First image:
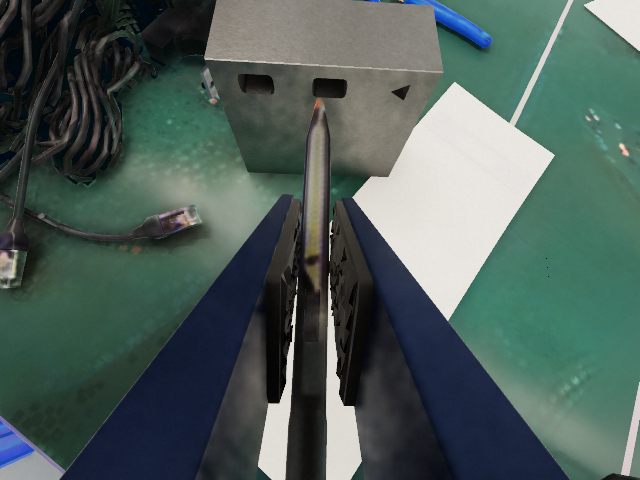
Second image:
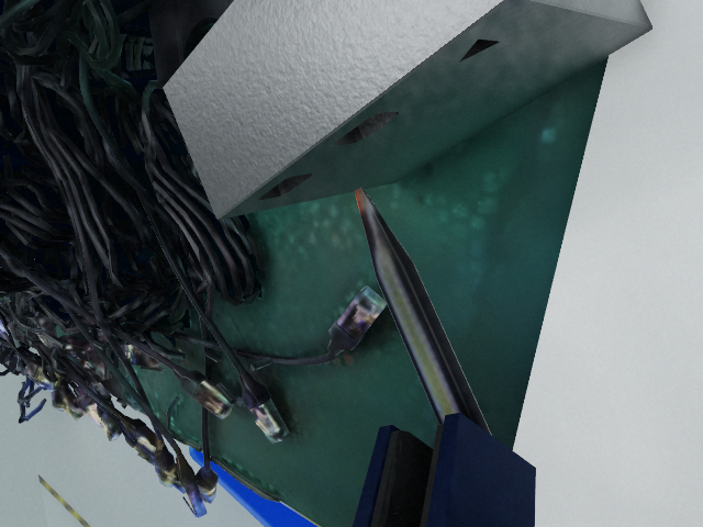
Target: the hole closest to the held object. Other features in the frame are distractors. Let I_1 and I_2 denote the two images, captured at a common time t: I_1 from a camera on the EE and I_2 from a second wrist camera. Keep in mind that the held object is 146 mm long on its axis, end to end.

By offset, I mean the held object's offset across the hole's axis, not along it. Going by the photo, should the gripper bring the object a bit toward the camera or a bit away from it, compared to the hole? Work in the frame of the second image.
A bit away from the camera, 2.1 mm.
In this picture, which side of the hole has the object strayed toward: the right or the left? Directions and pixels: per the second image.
It has strayed toward the left.
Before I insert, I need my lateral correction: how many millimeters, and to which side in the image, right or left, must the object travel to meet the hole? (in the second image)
7.1 mm, right
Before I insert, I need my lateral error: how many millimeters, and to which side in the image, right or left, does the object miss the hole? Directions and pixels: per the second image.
7.1 mm, left
